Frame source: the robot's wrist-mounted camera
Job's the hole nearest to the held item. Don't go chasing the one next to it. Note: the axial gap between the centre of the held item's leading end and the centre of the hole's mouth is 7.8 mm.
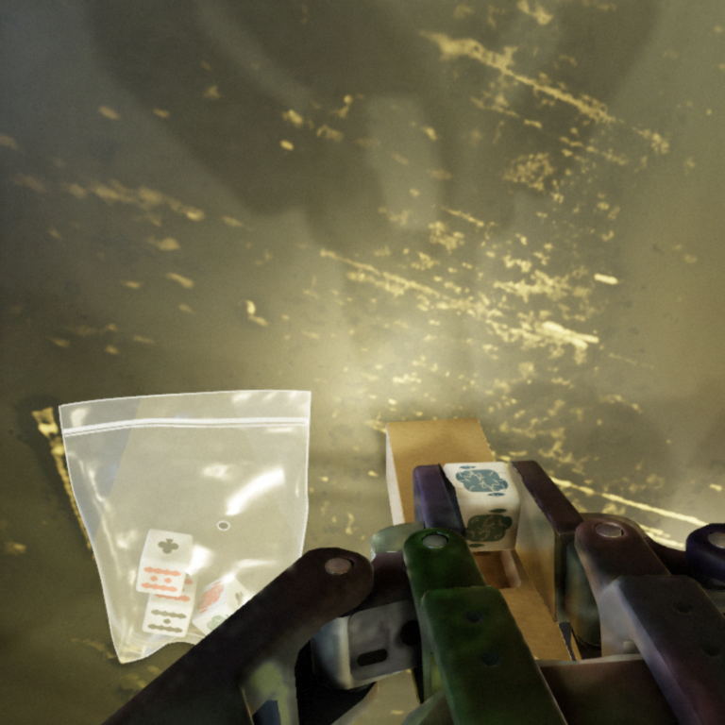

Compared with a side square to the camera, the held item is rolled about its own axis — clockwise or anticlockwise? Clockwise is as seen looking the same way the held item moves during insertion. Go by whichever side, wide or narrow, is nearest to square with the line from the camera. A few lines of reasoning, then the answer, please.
Across its leading end, its midline runs from [444, 531] to [507, 529]
Square to the camera, that would run from [444, 524] to [508, 536]
So it's rolled about 18° anticlockwise
Answer: anticlockwise

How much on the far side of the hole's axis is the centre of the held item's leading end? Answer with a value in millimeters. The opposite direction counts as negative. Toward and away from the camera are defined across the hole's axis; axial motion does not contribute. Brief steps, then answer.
Leading end at [476, 530], hole at [472, 559]
Gap along the axis ≈ 7.8 mm
Pushed straight in, it lands at [474, 553]
Its miss has a component of 5.8 px further from the camera
Scale that way ≈ 2.86 px/mm
Offset = 5.8 / 2.86 = 2.0 mm
Answer: 2.0

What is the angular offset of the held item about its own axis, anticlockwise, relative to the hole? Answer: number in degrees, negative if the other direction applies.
1

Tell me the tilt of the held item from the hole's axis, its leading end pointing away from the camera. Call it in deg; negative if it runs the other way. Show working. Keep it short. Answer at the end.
If it were straight, the held item would be seen about 47° from end-on
It's seen about 49° from end-on
Its tail end leans 49 - 47 = 2° further from the camera, so its leading end points nearer to the camera
Answer: -2

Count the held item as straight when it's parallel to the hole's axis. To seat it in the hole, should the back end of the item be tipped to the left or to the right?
left

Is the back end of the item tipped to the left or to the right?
right

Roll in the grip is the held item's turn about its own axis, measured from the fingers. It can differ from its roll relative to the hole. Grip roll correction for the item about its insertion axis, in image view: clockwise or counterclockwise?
clockwise

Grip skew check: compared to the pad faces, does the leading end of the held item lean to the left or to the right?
left
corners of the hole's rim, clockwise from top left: [427, 533], [502, 528], [523, 587], [439, 592]
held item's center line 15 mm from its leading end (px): [482, 483]
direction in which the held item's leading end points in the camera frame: [-0.02, 0.88, 0.47]
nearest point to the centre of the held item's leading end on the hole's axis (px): [474, 536]
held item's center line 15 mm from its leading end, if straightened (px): [480, 483]
